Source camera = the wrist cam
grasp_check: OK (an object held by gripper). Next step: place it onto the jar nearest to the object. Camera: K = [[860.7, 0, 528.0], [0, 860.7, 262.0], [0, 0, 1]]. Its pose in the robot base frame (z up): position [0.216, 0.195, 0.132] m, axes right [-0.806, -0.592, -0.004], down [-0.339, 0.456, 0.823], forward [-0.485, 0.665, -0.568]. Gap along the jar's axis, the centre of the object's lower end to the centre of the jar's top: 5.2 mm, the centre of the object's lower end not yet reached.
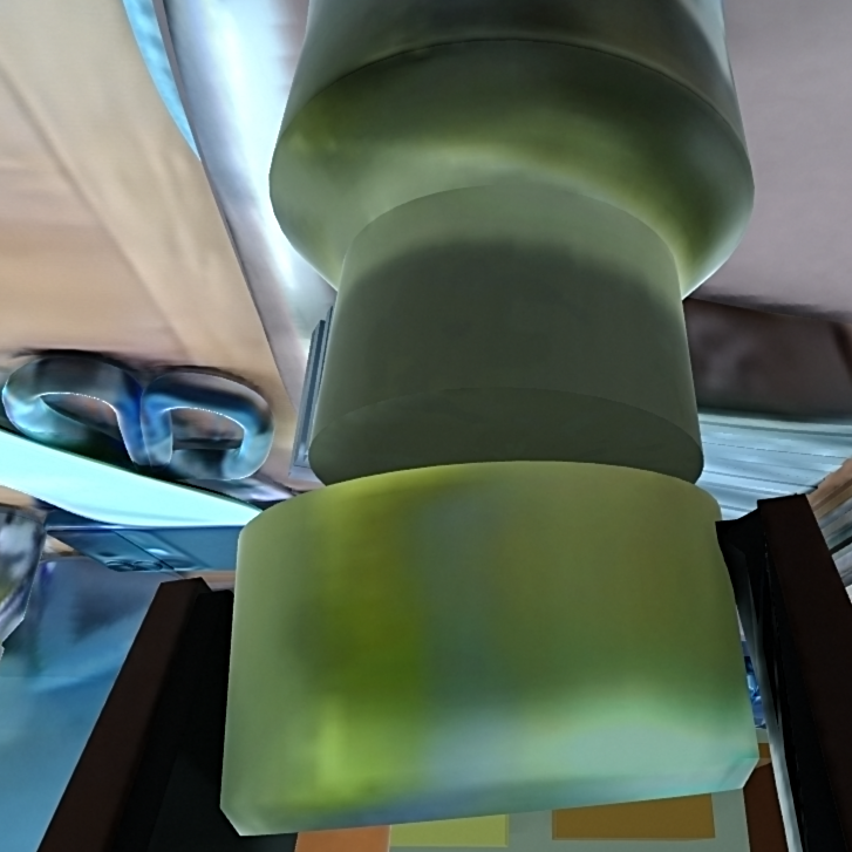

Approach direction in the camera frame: [0.00, -0.82, 0.57]
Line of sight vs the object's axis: 76°

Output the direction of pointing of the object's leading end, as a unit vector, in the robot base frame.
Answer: [0.10, 0.01, -1.00]

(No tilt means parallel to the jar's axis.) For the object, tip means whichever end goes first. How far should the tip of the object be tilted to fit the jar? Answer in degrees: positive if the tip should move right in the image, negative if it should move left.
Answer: +5°
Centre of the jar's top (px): [506, 473]

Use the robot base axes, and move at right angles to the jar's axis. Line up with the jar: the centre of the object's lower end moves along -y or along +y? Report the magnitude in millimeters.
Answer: -y, 5.1 mm
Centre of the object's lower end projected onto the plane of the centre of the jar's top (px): [488, 490]
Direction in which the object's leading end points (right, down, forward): [-0.08, -0.85, 0.52]

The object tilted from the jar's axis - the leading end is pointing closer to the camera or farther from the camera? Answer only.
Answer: Closer

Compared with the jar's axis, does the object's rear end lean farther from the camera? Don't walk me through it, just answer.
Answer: Yes

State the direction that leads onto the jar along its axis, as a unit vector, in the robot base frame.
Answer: [0.00, 0.00, -1.00]
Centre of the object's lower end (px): [486, 540]
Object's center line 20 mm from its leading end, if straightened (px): [479, 771]

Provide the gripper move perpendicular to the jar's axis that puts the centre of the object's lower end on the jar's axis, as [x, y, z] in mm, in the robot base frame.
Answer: [1.3, -5.1, 0.0]

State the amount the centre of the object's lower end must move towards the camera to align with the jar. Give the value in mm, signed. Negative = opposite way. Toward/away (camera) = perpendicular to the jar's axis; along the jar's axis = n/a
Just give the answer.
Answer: 5.0

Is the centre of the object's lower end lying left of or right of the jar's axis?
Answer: Left

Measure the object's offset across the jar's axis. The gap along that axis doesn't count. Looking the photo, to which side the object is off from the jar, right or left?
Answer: Left
